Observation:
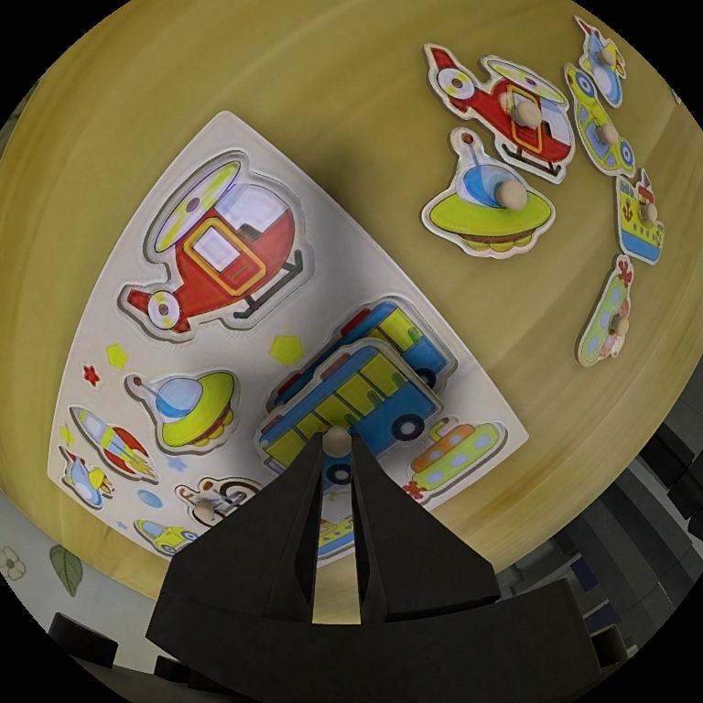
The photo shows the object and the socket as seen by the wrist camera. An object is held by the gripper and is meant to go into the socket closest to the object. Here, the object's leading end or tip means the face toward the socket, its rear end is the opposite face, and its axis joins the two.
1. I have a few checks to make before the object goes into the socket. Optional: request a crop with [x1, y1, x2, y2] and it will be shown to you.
[130, 230, 530, 630]
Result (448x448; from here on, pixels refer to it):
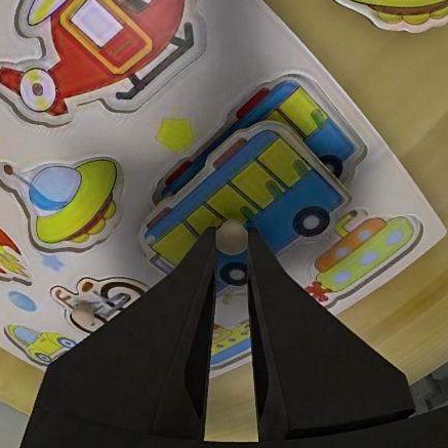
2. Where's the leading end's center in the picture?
(234, 226)
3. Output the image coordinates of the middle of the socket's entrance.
(253, 187)
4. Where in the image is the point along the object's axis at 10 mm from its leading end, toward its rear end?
(233, 242)
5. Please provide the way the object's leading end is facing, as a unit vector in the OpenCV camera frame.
[-0.01, -0.33, 0.94]
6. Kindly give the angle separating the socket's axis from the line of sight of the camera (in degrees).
33°
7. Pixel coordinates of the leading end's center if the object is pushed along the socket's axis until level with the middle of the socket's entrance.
(233, 219)
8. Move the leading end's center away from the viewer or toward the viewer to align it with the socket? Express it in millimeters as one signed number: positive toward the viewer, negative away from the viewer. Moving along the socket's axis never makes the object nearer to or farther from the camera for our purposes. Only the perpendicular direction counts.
13
